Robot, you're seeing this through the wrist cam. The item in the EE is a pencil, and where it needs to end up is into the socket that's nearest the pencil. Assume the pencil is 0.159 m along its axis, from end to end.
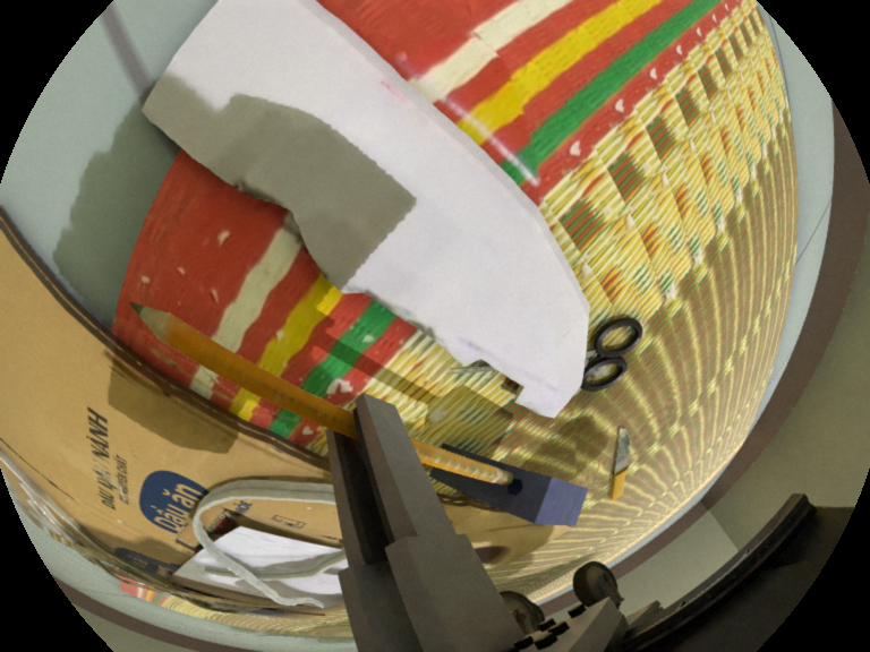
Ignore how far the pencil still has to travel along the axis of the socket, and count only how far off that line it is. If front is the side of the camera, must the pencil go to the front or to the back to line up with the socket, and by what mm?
To the front, 4 mm.

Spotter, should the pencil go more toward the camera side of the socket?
Yes

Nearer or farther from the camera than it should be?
farther

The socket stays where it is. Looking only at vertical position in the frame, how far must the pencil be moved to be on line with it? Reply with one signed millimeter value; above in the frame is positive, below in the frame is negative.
-3 mm

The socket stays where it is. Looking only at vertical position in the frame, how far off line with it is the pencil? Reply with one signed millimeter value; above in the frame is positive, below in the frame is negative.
+3 mm
